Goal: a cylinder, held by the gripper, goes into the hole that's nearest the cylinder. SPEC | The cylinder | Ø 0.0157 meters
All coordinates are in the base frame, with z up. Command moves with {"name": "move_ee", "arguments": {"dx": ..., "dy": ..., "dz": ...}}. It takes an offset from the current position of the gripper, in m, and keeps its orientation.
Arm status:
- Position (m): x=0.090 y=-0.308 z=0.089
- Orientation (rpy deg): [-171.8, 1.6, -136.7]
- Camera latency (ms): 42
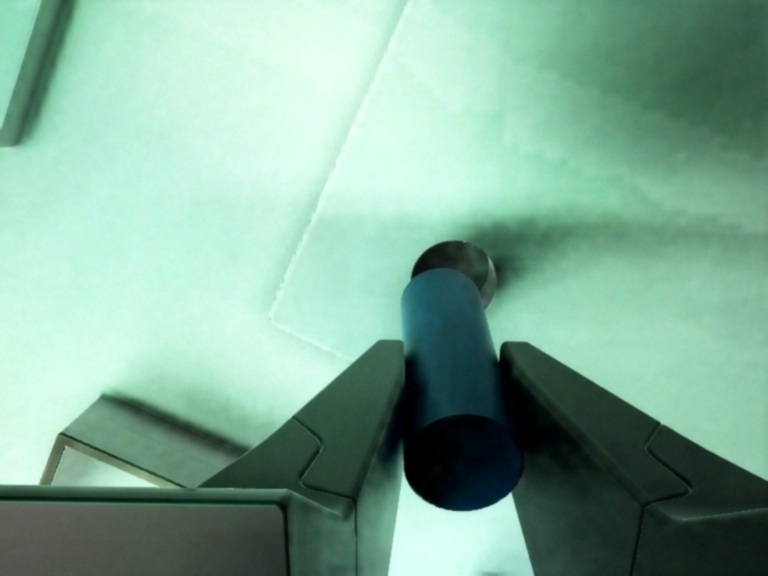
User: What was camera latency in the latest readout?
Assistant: 42 ms
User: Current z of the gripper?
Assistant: 0.089
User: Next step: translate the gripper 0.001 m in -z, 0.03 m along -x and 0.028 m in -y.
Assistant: {"name": "move_ee", "arguments": {"dx": -0.030, "dy": -0.028, "dz": -0.001}}
